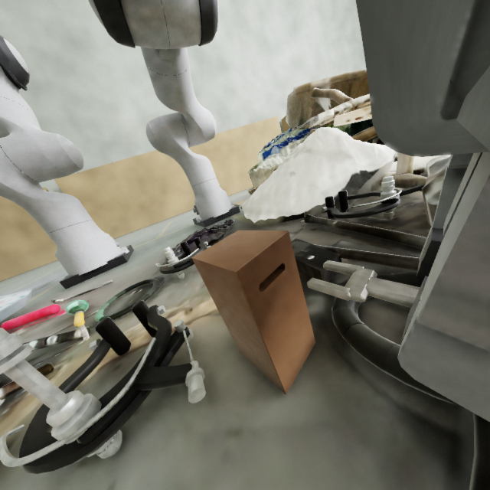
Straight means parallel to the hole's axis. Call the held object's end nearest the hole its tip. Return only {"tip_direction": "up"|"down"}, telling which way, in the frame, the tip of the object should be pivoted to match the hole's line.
{"tip_direction": "down"}
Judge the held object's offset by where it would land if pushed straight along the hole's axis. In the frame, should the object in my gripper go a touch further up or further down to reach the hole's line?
down
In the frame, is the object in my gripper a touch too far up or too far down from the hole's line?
up
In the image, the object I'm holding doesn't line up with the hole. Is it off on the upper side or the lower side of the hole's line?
upper
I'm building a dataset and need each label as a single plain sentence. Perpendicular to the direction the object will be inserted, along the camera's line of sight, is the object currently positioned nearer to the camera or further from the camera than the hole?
It is positioned further from the camera.
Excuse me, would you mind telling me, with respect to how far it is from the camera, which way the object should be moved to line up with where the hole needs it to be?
Nearer the camera
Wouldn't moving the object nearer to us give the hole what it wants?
Yes
